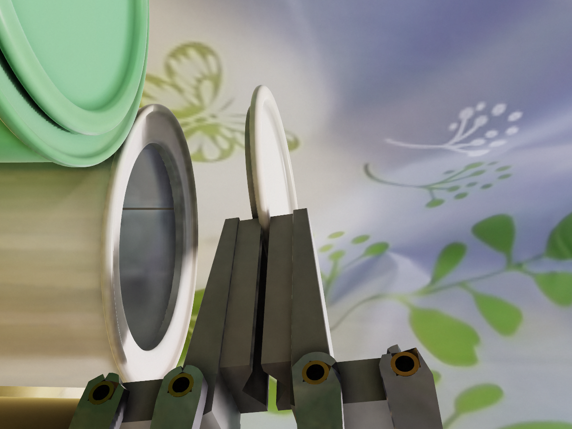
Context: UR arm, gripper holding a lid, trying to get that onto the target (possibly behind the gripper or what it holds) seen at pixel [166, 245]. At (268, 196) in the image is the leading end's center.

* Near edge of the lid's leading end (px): (248, 193)
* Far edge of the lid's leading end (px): (281, 199)
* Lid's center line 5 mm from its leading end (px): (280, 195)
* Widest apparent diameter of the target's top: 289 px
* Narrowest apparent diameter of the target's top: 87 px
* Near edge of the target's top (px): (110, 254)
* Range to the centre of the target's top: 20.0 cm
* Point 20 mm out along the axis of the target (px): (219, 245)
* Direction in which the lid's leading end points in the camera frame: [-0.98, 0.14, 0.14]
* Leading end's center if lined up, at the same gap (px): (263, 245)
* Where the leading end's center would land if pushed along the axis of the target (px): (179, 196)

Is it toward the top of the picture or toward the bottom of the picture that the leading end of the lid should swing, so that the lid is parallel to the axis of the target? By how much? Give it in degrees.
Up, 8°

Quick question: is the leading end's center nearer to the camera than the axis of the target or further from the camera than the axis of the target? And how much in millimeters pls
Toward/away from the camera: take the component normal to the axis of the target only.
Further, 17 mm

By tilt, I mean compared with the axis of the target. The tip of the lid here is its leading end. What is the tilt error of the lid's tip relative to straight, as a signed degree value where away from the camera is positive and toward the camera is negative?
+4°
